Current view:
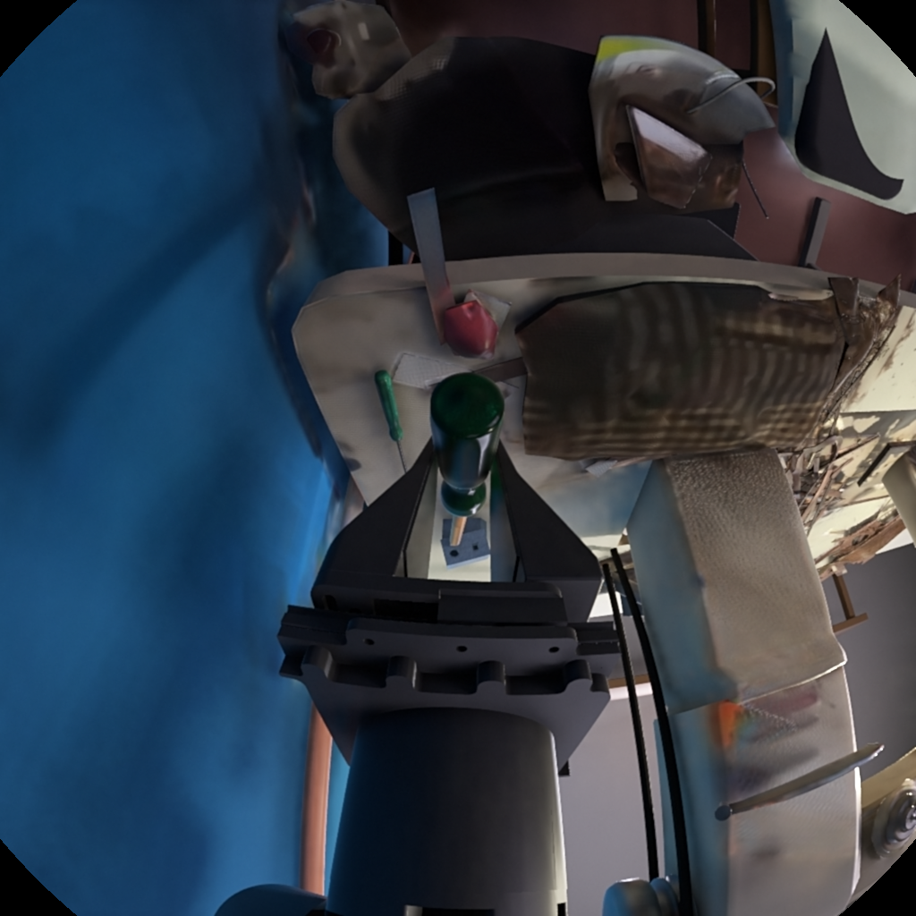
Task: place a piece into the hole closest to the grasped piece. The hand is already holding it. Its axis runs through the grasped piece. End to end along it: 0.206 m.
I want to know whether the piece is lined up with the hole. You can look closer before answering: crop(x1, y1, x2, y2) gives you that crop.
crop(410, 480, 510, 580)
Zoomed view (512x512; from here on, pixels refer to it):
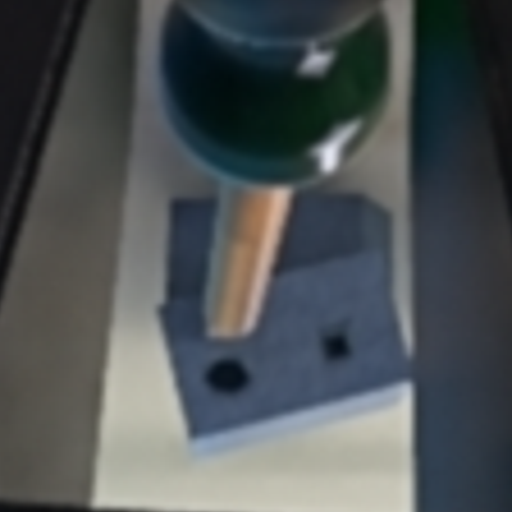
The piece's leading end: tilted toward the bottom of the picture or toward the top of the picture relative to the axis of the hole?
Down
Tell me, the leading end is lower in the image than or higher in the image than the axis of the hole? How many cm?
Higher, 0.6 cm
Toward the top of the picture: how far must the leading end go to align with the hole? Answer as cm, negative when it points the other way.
-0.6
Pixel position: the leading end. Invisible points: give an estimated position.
(227, 331)
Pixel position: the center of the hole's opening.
(226, 370)
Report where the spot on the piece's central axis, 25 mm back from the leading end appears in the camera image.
(229, 293)
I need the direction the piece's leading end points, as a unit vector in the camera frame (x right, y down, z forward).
[-0.02, 0.41, 0.91]
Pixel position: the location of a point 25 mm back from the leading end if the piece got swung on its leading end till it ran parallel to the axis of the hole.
(227, 307)
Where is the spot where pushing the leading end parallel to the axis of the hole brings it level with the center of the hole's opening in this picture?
(227, 332)
